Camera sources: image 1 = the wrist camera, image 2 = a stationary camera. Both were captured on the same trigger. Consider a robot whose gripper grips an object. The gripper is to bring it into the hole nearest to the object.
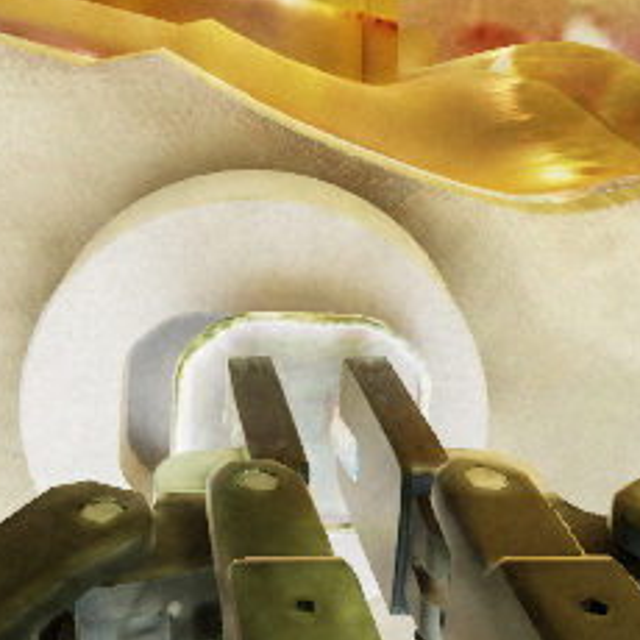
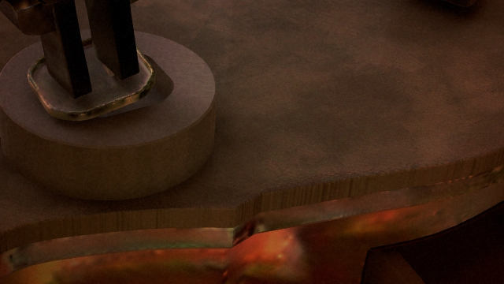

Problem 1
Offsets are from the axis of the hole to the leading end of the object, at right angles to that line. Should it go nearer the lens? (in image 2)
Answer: No

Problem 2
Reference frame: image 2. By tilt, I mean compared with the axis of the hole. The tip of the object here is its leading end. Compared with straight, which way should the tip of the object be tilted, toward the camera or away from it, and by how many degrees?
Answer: Toward the camera, 8°

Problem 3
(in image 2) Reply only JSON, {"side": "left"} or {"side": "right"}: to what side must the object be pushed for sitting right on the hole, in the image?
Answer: {"side": "right"}

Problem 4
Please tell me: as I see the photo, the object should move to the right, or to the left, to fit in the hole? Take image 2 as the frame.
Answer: To the right

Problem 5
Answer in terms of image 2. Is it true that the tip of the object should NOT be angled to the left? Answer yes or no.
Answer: no
